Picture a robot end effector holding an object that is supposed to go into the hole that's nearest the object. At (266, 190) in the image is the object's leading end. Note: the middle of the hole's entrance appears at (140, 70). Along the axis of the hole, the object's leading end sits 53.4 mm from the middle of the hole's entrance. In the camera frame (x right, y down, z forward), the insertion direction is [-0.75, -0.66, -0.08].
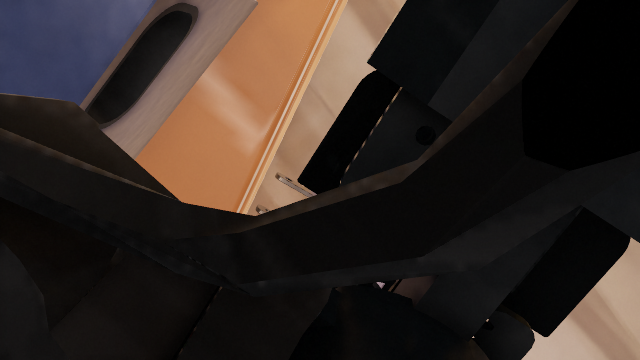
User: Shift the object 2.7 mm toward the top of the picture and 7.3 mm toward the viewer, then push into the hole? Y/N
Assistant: No. Tilt the object's tail end 12° toward the bottom of the picture and 6° toward the viewer, pivoting on its leading end. Then make that move, and guide it straight in.
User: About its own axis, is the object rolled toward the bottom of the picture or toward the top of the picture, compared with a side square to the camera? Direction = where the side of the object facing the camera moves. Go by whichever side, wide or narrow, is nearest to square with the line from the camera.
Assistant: down
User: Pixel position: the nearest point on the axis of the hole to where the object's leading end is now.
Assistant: (271, 184)
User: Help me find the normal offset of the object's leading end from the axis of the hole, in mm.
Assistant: 7.8 mm
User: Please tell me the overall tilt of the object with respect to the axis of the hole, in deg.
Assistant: 13°
